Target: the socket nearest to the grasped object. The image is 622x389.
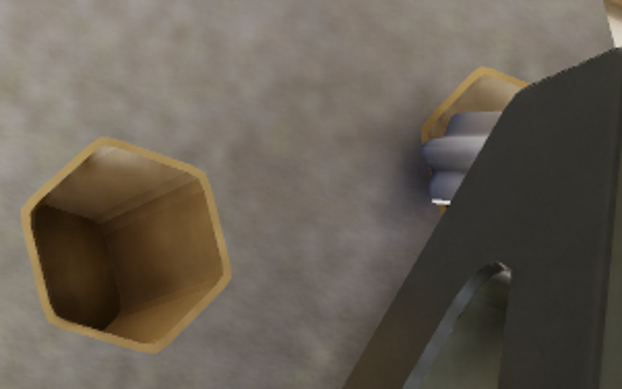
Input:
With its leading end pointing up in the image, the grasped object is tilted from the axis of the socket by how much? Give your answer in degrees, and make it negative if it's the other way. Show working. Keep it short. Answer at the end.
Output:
Leading end at (462,164)
10 mm back along its center line: (523,165)
If it were straight, that would be at (530,139)
The difference has a component of 22.1 px down in the image
At about 13.42 px/mm, that's 22.1 / 13.42 = 1.6 mm
Its tail end leans asin(1.6 / 10) = 9° that way, so its leading end points up in the image
Answer: +9
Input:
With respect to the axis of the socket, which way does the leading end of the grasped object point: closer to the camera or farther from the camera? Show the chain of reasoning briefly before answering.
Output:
Leading end at (462,164)
10 mm back along its center line: (523,165)
If it were straight, that would be at (530,139)
The difference has a component of 14.1 px closer to the camera
At about 10.97 px/mm, that's 14.1 / 10.97 = 1.3 mm
Its tail end leans asin(1.3 / 10) = 7° that way, so its leading end points farther from the camera
Answer: Farther
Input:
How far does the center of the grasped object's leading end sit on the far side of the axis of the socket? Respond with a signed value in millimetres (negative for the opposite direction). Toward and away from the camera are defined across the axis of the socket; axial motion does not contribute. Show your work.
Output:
Leading end at (462,164), socket at (506,161)
Gap along the axis ≈ 1.0 mm
Pushed straight in, it lands at (455,167)
Its miss has a component of 49.6 px closer to the camera
Scale that way ≈ 10.38 px/mm
Offset = 49.6 / 10.38 = 4.8 mm
Answer: -4.8
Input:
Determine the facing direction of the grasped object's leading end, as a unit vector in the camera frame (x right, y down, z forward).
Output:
[-0.48, 0.01, 0.88]
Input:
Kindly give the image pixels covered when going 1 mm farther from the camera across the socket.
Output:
10.2
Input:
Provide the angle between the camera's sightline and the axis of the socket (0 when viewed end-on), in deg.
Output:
34
